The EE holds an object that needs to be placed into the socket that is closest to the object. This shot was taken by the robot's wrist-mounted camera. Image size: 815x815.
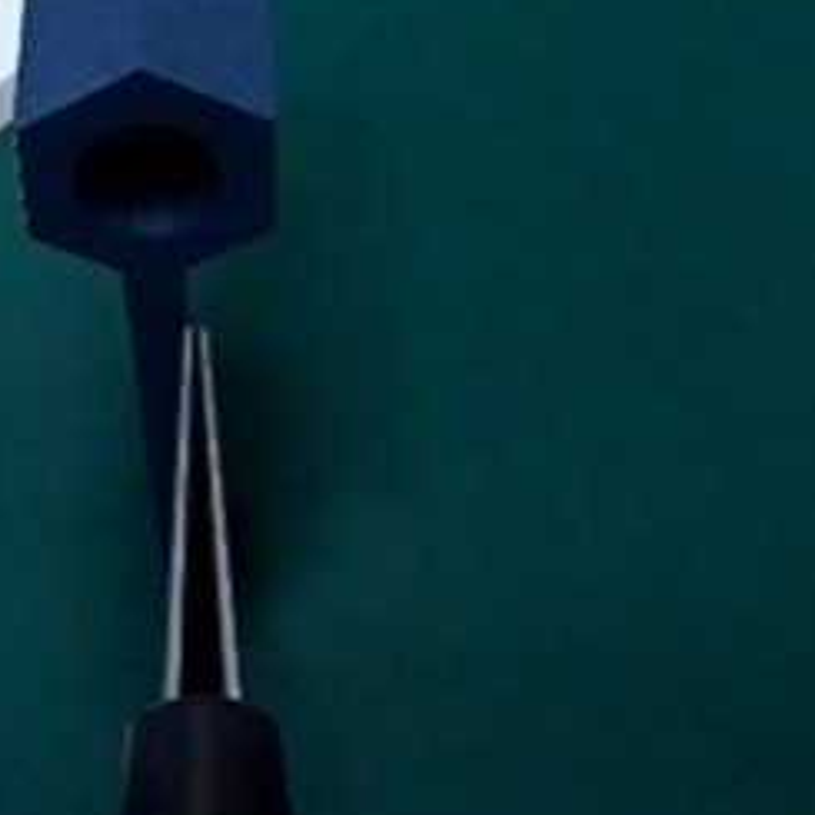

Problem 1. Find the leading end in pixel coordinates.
[196, 328]

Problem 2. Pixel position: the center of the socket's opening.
[147, 181]

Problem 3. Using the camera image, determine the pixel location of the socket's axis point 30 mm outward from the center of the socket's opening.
[141, 573]

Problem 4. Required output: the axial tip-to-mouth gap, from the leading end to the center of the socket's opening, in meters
0.0132 m

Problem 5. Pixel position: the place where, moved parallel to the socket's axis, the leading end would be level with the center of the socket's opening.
[195, 173]

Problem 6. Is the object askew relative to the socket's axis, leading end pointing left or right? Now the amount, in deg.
Left, 1 degree

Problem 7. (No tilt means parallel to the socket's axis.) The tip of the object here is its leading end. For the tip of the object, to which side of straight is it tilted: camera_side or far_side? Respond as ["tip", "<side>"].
["tip", "camera_side"]

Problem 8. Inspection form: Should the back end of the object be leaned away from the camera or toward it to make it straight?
The back end should be leaned 18° toward the camera.

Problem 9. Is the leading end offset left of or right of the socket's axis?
Right

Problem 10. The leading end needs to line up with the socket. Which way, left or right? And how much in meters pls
Left, 0.0030 m

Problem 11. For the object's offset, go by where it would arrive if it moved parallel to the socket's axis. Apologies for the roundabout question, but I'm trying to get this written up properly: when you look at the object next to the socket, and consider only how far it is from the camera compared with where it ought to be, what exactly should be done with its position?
Move it farther from the camera

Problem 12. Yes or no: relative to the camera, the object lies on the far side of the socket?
No
